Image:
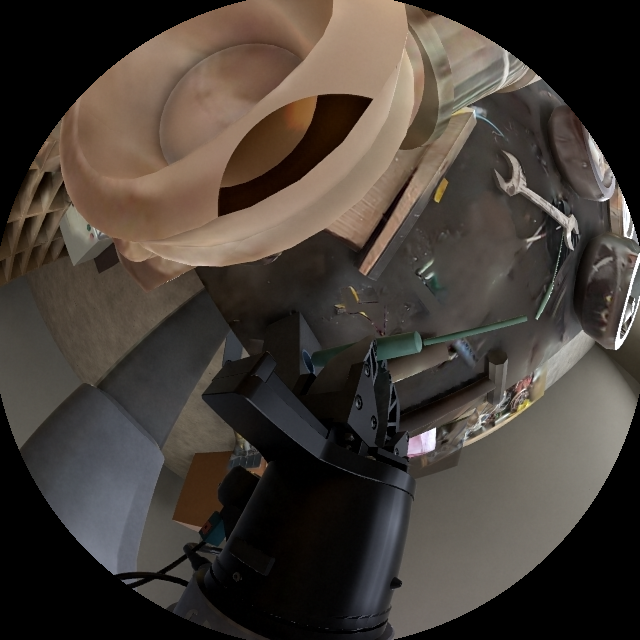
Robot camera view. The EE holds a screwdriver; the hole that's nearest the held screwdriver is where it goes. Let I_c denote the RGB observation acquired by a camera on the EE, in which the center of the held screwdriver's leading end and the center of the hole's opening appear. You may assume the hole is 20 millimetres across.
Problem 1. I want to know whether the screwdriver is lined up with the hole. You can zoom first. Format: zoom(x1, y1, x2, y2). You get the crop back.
zoom(280, 300, 380, 400)
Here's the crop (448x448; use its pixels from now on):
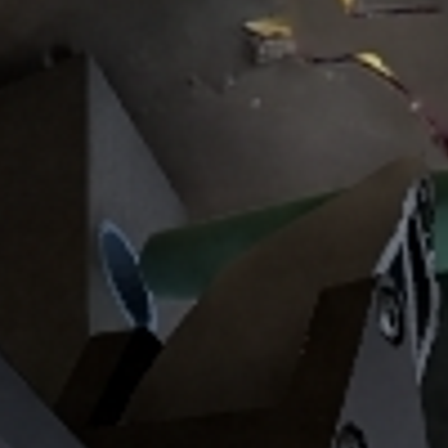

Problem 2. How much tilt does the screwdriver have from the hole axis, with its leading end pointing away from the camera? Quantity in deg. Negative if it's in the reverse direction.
28

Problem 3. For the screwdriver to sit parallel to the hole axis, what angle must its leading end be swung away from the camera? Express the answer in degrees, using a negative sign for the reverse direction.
-28

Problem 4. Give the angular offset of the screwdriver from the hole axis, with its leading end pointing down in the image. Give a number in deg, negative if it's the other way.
-10

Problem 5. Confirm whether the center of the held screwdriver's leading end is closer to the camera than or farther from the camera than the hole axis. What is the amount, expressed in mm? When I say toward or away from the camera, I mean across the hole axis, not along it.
Unclear from this view: somewhere between 6.0 mm closer and 7.0 mm farther. I'd look again from closer, or from another side.
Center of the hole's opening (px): (127, 278)
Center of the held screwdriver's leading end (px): (152, 267)
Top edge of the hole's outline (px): (108, 230)
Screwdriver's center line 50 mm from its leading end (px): (377, 230)
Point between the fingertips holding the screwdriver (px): (432, 197)
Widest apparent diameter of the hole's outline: 104 px
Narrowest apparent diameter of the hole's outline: 30 px
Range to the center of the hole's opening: 19.7 cm
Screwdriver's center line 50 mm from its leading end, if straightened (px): (394, 168)
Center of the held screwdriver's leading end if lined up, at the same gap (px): (152, 269)
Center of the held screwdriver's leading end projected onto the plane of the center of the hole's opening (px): (128, 277)
